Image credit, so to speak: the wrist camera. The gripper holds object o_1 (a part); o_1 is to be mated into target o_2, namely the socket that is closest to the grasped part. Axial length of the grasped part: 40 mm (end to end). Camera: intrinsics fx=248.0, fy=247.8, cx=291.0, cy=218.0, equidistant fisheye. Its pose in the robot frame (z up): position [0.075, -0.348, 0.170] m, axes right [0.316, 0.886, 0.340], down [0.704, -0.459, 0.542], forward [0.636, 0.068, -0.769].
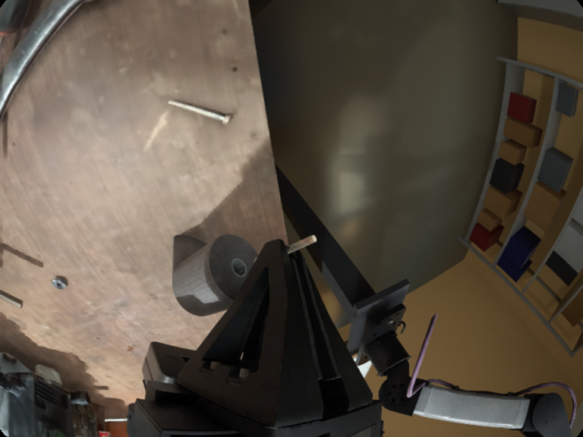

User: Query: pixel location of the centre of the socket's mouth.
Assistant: (239, 267)
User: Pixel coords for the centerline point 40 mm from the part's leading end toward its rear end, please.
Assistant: (313, 238)
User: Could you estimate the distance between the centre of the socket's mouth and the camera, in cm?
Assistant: 15.0 cm
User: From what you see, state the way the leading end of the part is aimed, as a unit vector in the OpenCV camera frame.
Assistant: [-0.70, 0.39, 0.60]
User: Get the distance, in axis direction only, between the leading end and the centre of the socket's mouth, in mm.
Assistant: 17.1 mm
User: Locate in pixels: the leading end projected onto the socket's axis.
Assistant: (258, 258)
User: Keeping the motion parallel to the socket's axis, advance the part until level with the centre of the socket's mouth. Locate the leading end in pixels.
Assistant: (239, 272)
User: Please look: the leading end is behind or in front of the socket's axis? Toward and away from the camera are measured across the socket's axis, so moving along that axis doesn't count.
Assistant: In front
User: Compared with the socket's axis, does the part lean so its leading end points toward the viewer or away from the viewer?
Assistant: Away
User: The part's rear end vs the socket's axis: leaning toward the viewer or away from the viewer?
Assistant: Toward
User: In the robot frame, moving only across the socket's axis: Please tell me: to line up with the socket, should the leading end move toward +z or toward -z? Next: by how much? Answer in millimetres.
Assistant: -z, 2.8 mm
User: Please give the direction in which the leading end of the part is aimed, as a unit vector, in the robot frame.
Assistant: [0.43, -0.76, -0.48]
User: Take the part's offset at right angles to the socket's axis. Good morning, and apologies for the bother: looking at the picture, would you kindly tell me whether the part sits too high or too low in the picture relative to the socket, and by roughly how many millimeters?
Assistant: Too low, by 2.5 mm
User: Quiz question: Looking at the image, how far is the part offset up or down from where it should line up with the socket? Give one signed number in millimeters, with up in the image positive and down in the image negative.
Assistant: -2.5 mm
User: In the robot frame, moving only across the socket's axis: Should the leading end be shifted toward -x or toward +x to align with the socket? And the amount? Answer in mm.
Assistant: -x, 0.7 mm
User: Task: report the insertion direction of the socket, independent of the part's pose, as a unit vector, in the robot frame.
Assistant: [0.37, -0.83, -0.40]
